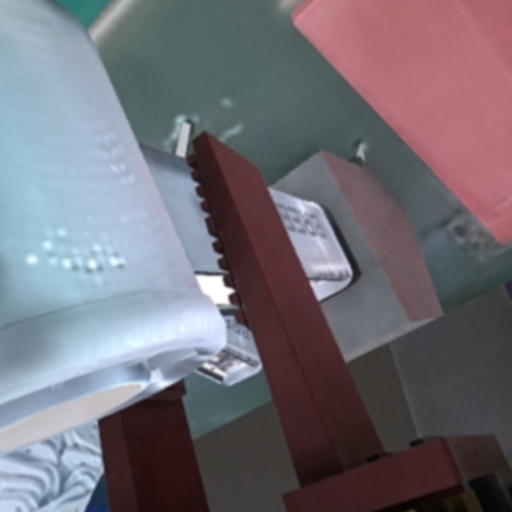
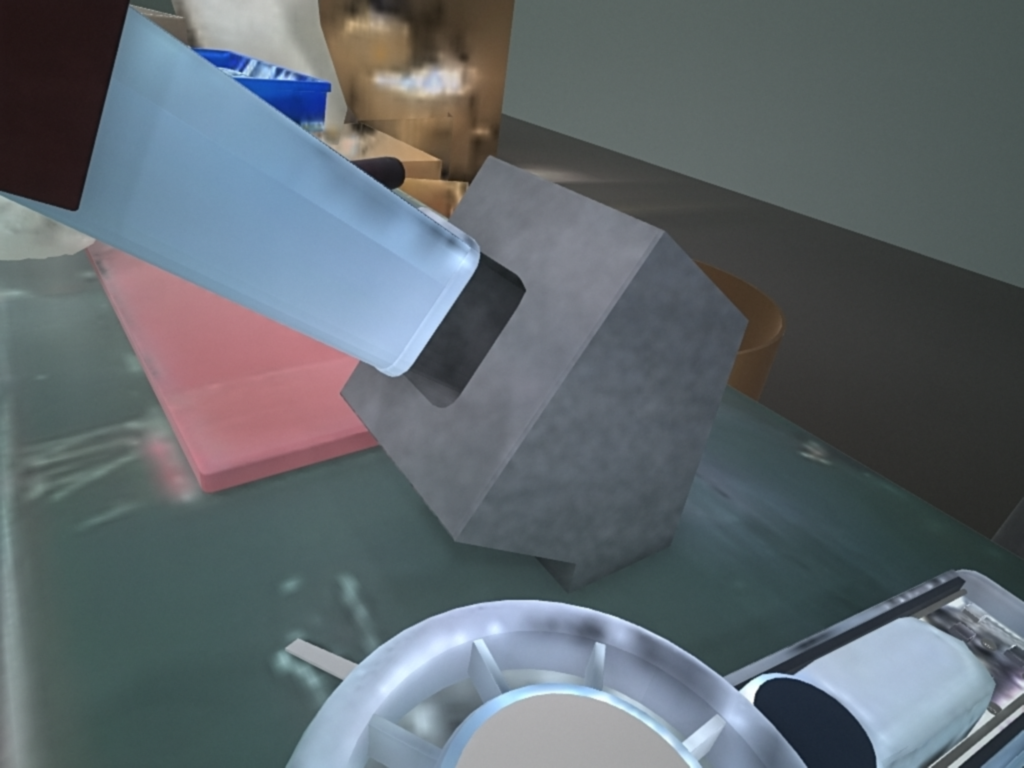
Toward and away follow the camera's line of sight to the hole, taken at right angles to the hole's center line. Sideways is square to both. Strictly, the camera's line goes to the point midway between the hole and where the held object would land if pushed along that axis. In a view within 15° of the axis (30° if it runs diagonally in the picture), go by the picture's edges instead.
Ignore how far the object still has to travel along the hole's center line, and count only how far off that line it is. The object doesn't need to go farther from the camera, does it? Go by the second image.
No, it doesn't.

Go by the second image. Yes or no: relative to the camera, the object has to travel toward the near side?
Yes

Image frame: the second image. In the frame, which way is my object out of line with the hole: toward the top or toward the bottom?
top

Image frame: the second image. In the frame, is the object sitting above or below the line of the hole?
Above

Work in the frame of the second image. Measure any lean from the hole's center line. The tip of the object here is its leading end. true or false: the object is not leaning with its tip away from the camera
true

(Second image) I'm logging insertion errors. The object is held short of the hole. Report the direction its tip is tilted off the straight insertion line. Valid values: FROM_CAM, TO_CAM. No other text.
TO_CAM

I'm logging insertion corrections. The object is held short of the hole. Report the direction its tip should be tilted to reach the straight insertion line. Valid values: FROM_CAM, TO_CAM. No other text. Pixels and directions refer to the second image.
FROM_CAM
